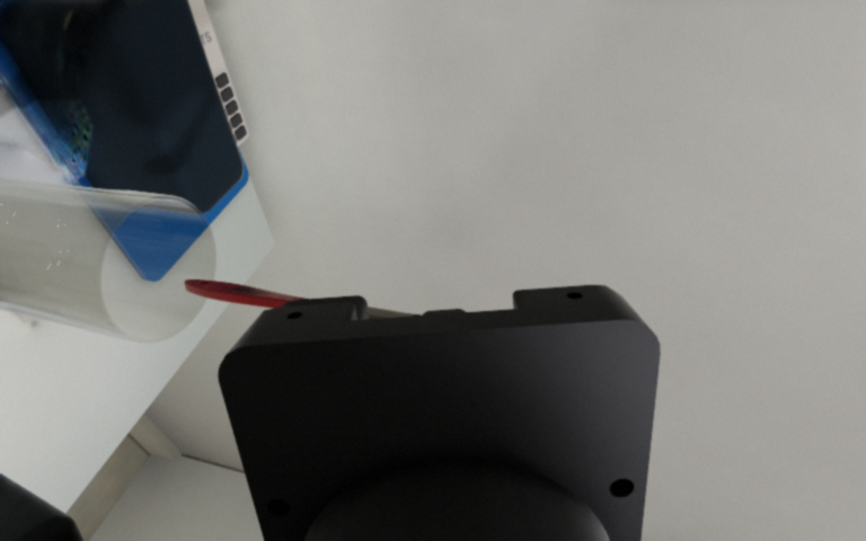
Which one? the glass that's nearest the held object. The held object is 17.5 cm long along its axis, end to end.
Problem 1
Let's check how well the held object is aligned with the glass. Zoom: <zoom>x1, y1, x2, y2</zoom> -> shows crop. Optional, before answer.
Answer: <zoom>0, 90, 340, 430</zoom>
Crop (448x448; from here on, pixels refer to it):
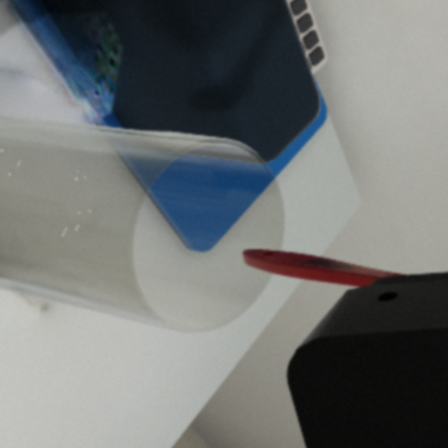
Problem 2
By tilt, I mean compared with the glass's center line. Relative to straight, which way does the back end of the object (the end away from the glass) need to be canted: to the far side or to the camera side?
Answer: Far side
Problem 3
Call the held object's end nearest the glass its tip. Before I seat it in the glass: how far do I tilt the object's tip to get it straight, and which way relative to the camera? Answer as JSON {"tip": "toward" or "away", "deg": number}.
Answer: {"tip": "toward", "deg": 14}
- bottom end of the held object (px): x=245, y=255
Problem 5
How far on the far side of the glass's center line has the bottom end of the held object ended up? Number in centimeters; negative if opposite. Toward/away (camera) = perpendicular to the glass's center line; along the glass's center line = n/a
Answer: -1.5
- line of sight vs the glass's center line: 48°
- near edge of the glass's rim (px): x=137, y=220
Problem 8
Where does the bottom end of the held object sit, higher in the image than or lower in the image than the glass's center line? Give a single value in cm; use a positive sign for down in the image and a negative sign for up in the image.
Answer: 0.6
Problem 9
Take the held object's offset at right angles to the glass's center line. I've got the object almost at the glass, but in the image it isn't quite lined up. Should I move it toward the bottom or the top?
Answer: top
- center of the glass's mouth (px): x=218, y=236
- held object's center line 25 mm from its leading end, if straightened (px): x=300, y=266
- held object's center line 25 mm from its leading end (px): x=288, y=263
